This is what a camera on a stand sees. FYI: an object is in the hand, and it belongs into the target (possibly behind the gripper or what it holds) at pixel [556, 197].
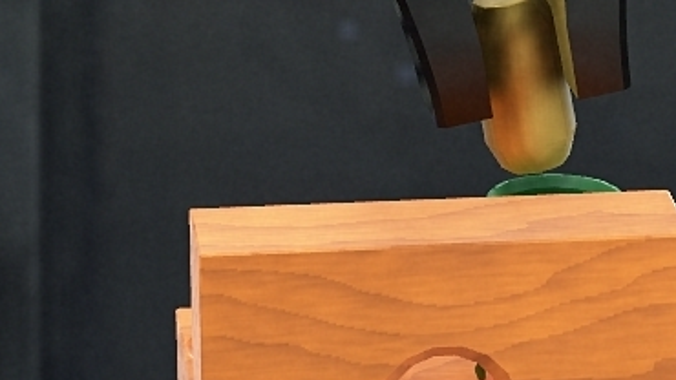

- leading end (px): x=536, y=162
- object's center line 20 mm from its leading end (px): x=508, y=17
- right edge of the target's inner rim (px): x=616, y=198
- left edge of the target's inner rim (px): x=496, y=196
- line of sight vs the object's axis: 69.9°
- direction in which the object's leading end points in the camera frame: [0.18, 0.90, 0.40]
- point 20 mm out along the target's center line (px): x=558, y=48
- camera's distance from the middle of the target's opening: 49.3 cm
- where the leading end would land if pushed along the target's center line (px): x=536, y=186

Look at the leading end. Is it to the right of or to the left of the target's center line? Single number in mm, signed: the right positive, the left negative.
-2.6

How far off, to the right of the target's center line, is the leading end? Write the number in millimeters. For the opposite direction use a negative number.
-2.6

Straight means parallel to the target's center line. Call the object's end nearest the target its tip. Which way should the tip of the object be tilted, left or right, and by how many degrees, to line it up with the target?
Left, 10.8 degrees

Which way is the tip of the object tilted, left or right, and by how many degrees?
Right, 10.8 degrees

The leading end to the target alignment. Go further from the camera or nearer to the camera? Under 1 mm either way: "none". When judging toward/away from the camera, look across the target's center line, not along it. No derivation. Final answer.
nearer

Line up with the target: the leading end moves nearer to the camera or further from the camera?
nearer
